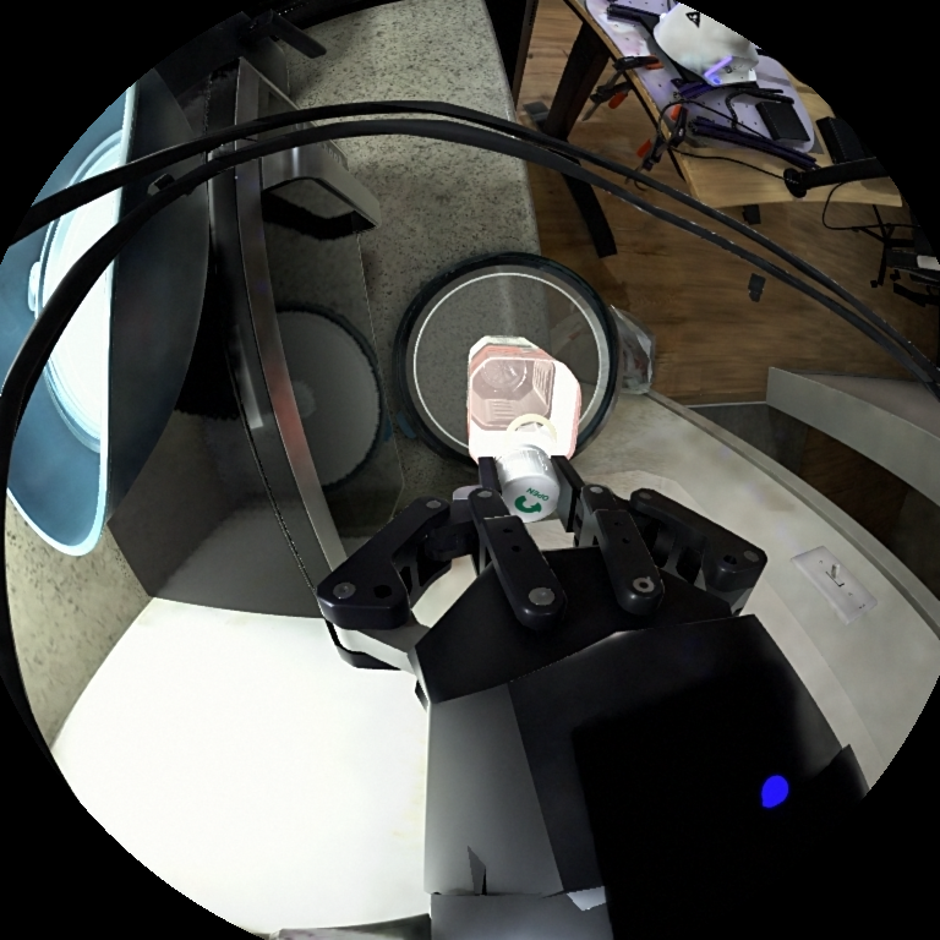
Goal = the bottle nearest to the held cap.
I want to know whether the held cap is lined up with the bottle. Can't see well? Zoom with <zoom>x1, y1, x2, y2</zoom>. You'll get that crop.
<zoom>430, 400, 590, 560</zoom>
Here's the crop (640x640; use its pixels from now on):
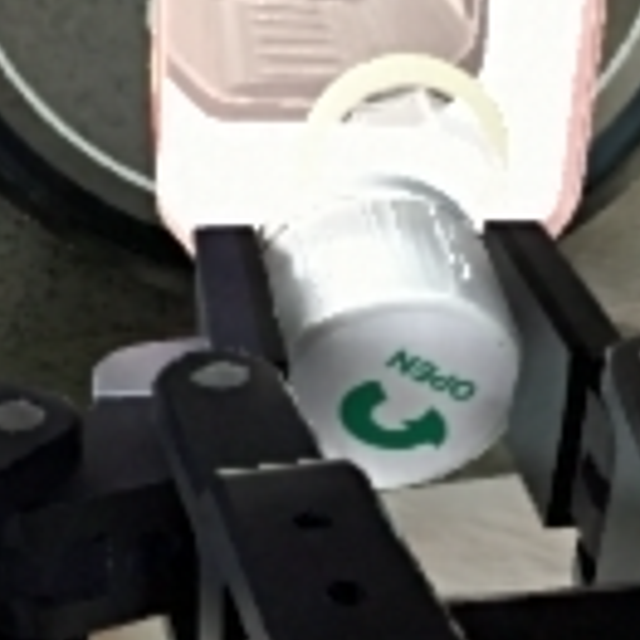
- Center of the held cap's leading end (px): (359, 274)
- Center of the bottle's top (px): (428, 220)
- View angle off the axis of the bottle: 24.8°
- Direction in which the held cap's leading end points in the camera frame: [-0.04, -0.61, 0.79]
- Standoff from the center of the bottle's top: 15.0 mm
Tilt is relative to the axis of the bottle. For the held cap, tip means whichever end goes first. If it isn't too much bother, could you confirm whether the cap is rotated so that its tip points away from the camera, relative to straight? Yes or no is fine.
No
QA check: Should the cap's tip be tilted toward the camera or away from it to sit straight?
The tip should be tilted 12.6° away from the camera.
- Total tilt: 12.6°
